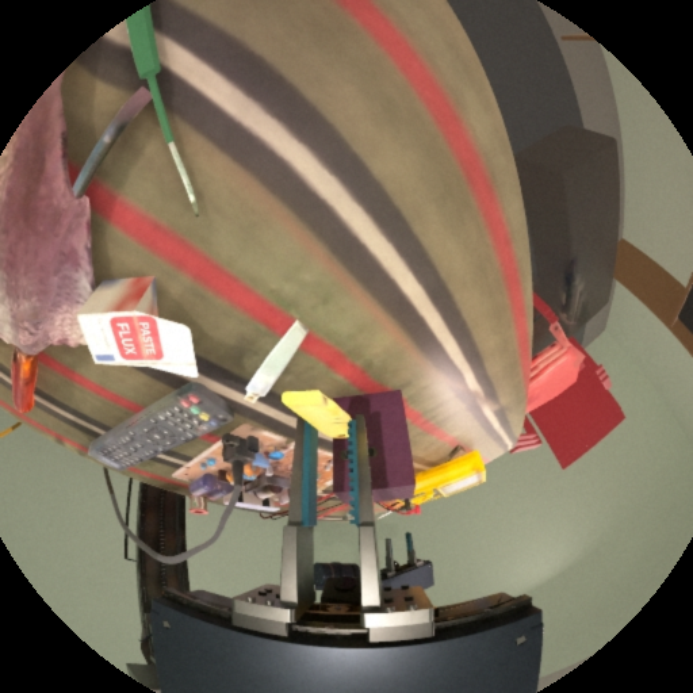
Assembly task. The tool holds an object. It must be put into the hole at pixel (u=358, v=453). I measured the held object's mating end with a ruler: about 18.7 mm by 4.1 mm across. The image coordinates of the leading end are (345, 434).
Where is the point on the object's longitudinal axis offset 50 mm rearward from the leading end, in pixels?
(328, 419)

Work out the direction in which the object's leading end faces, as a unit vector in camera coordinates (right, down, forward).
[0.15, 0.44, 0.88]

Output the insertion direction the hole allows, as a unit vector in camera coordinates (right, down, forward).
[0.17, 0.68, 0.71]

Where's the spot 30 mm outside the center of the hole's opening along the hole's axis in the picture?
(351, 435)

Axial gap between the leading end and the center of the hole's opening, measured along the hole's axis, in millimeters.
19.9 mm

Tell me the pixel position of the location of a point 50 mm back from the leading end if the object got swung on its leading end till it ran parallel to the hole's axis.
(326, 390)

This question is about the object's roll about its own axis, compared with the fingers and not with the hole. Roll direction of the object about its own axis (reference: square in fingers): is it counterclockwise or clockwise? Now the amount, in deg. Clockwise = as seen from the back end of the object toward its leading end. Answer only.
Counterclockwise, 1 deg

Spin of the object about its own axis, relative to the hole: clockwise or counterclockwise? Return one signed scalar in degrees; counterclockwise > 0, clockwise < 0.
-1

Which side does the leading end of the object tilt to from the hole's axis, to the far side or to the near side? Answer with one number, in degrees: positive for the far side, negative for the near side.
16

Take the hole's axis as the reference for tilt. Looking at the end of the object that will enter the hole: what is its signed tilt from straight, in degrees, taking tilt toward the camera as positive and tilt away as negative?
-16°

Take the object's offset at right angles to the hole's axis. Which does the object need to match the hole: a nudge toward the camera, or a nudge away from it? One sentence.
It needs a nudge toward the camera.

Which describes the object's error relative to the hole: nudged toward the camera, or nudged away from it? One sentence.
It's nudged away from the camera.
